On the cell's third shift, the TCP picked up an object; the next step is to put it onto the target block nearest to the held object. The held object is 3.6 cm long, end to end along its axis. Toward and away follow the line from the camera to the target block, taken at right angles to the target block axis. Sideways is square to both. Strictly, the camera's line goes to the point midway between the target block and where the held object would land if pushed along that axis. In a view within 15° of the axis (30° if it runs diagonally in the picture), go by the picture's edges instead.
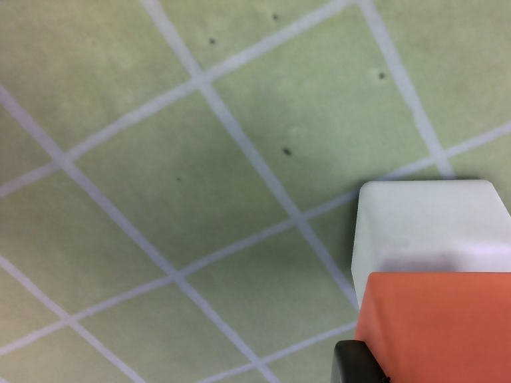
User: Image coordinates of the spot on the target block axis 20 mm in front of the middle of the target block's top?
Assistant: (469, 372)
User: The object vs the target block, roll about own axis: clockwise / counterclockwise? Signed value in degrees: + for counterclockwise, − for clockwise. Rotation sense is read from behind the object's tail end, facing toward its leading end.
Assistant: -2
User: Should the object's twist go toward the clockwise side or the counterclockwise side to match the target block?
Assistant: counterclockwise
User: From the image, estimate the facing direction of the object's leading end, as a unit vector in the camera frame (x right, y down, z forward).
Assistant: [-0.03, -0.66, 0.75]
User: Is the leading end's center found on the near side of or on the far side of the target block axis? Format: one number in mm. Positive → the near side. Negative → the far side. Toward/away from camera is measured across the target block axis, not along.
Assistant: +8.1
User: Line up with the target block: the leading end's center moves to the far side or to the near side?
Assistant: far side
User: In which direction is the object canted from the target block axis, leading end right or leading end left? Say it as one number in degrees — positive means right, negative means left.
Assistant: +1
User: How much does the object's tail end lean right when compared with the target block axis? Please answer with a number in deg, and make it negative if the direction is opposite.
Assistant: -1
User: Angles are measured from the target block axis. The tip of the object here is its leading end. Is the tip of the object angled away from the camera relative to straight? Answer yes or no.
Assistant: no
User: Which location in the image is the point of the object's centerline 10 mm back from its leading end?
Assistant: (451, 367)
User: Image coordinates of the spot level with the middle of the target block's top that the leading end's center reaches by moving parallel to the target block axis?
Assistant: (423, 281)
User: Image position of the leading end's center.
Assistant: (438, 325)
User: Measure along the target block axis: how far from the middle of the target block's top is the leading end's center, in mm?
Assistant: 12.8 mm
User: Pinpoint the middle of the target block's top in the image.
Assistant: (443, 300)
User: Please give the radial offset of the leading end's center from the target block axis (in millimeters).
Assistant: 8.6 mm
